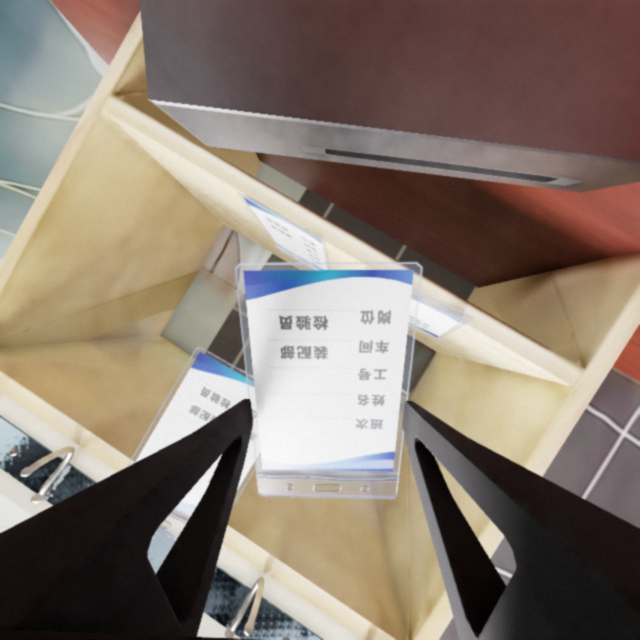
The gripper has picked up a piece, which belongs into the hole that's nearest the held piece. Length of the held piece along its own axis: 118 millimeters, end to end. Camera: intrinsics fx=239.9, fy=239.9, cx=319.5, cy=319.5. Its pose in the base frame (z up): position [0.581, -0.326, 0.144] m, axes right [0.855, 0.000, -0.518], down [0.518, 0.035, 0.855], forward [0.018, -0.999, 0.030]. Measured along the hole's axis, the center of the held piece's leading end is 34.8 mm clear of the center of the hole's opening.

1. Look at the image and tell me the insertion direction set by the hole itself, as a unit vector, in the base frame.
[-0.40, 0.28, -0.88]
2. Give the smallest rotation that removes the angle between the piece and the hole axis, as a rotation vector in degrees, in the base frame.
[1, -7, -2]
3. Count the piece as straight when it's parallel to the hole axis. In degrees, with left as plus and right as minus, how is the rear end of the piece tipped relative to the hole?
-7°
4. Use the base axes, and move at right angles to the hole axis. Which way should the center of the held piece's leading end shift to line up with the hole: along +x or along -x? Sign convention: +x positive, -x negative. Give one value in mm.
29.8
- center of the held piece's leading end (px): (327, 262)
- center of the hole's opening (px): (440, 165)
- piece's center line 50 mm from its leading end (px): (327, 380)
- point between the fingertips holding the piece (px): (327, 410)
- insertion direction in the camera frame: [0.12, -0.94, -0.31]
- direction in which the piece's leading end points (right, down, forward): [-0.01, -0.96, -0.29]
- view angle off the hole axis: 74°
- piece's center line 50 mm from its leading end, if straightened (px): (313, 378)
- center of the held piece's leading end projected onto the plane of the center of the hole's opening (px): (341, 154)
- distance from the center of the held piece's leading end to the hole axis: 32.7 mm
